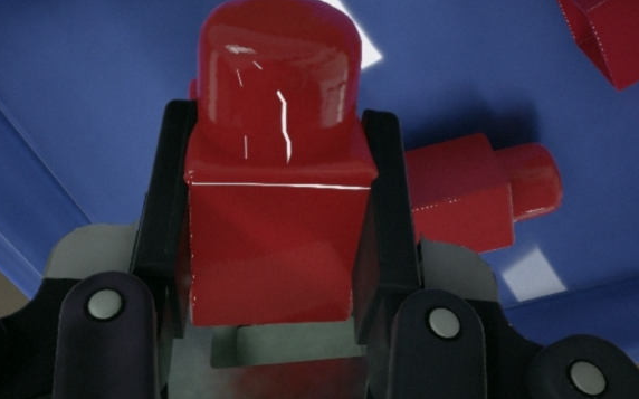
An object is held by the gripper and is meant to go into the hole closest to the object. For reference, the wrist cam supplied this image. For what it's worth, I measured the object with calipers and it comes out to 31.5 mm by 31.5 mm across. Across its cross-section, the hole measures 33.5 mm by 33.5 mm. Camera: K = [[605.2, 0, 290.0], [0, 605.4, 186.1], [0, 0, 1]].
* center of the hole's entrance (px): (287, 298)
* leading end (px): (266, 266)
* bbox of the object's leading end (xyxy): [190, 216, 351, 328]
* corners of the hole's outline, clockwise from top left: (218, 252), (352, 239), (370, 355), (209, 369)
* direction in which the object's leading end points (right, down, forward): [-0.07, 0.78, 0.63]
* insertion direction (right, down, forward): [0.10, 0.76, 0.64]
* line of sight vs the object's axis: 44 deg
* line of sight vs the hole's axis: 40 deg
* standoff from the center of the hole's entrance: 11.4 mm
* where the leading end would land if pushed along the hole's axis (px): (272, 300)
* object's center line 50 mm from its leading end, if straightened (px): (227, 58)

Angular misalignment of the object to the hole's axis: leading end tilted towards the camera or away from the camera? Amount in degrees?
0 deg

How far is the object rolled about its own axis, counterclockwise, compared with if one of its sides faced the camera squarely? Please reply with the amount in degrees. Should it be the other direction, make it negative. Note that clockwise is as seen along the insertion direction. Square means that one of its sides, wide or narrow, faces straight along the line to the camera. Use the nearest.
7

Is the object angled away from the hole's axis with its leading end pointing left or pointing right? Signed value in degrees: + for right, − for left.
-10

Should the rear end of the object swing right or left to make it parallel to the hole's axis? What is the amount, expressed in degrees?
left, 10 deg

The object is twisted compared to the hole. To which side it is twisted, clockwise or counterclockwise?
Counterclockwise

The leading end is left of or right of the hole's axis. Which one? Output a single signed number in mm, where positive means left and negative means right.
3.3

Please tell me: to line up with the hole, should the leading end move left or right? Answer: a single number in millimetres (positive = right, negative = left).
3.3
